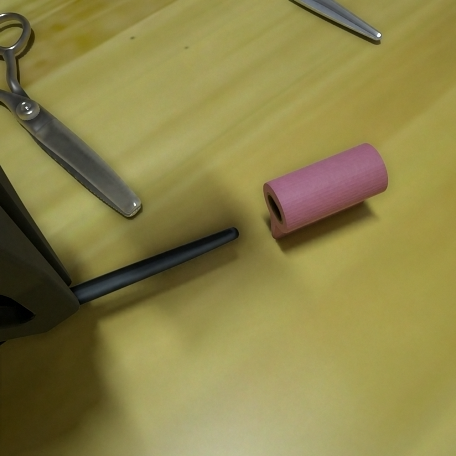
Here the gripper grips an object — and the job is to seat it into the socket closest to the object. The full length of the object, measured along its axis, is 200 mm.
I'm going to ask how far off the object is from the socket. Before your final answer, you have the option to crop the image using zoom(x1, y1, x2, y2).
zoom(150, 100, 360, 310)
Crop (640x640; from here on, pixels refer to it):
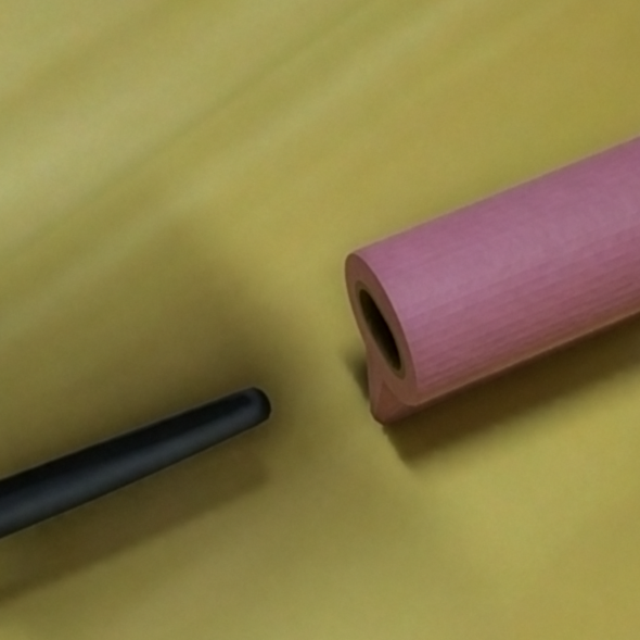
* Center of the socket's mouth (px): (379, 329)
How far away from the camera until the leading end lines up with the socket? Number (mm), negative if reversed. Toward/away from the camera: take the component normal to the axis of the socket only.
0
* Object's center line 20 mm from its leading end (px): (93, 468)
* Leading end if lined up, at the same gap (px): (260, 379)
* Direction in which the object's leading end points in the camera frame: [0.92, -0.36, 0.16]
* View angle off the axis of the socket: 76°
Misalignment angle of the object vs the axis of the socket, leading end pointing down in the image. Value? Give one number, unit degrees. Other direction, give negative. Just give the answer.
1
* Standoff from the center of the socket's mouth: 14 mm
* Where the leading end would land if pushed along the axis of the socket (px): (388, 350)
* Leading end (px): (268, 399)
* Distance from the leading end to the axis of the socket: 2 mm
